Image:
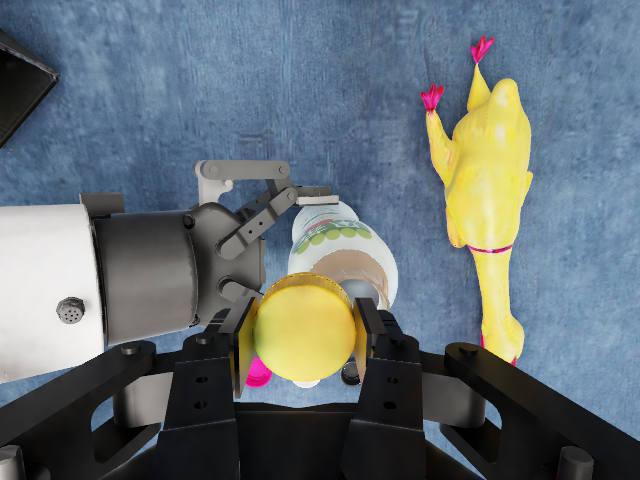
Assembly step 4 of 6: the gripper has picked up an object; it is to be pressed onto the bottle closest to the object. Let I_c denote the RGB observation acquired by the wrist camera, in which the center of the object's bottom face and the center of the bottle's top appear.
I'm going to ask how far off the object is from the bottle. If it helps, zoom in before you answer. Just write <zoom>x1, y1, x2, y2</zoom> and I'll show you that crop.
<zoom>210, 160, 470, 420</zoom>
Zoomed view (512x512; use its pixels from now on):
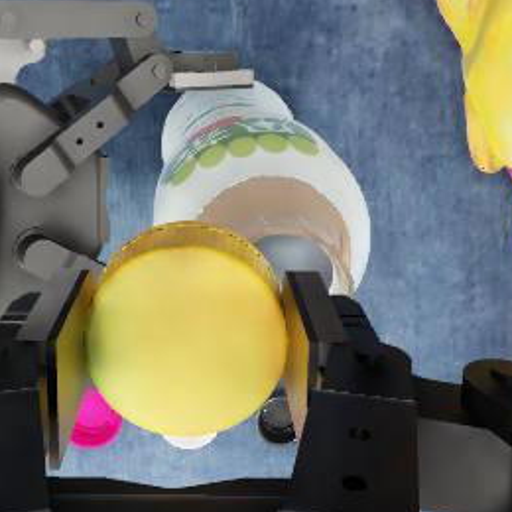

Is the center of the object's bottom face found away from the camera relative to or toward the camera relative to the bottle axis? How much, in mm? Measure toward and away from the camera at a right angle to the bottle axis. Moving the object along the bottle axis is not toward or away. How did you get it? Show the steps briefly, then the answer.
Leading end at (188, 311), bottle at (283, 297)
Gap along the axis ≈ 15.2 mm
Pushed straight on, it lands at (186, 285)
Its miss has a component of 35.8 px toward the camera
Scale that way ≈ 4.13 px/mm
Offset = 35.8 / 4.13 = 8.7 mm
Answer: toward, 8.7 mm

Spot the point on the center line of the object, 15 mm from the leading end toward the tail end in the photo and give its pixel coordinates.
(185, 341)

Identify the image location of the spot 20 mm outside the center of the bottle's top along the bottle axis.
(297, 333)

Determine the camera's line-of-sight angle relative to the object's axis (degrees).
22°

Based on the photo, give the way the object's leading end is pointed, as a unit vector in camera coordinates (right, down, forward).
[-0.01, -0.18, 0.98]

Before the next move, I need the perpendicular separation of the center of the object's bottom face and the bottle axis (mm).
22.5 mm
